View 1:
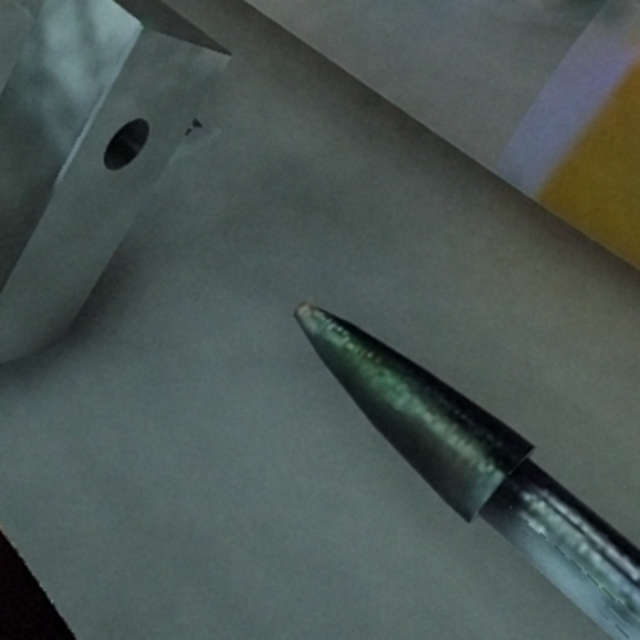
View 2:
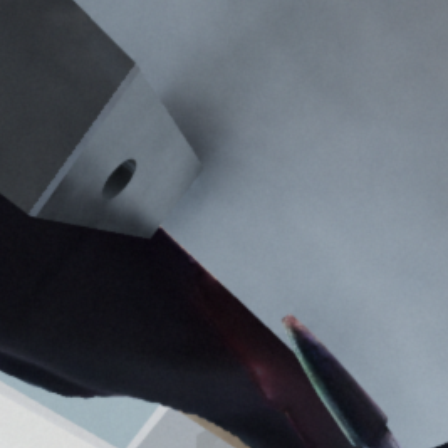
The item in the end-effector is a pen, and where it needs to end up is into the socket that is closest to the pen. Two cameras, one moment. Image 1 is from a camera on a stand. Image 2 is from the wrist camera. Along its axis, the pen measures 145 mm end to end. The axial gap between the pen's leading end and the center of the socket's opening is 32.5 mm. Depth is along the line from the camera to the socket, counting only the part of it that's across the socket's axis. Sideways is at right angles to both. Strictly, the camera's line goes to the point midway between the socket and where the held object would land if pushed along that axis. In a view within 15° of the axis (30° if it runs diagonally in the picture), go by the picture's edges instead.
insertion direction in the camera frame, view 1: [-0.71, -0.63, 0.33]
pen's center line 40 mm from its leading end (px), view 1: (608,570)
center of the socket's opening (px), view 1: (126,145)
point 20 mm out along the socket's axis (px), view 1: (231,236)

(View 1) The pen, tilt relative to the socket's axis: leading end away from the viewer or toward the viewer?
away

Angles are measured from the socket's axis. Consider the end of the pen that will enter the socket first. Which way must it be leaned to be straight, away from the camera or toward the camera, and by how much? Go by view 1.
Toward the camera, 13.4°

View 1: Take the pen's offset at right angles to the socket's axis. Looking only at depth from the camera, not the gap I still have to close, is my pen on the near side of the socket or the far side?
It's on the far side.

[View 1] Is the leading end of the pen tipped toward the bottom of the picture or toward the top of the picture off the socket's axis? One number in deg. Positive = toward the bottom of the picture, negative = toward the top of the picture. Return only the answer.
1.1
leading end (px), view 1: (300,309)
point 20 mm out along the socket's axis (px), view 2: (226,273)
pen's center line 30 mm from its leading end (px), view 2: (372,432)
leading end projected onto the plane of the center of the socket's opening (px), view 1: (125,155)
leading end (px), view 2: (285,316)
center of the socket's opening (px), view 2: (119,180)
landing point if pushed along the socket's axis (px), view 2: (126,177)

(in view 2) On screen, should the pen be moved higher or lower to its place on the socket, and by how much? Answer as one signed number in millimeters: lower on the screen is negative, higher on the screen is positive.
-1.1 mm
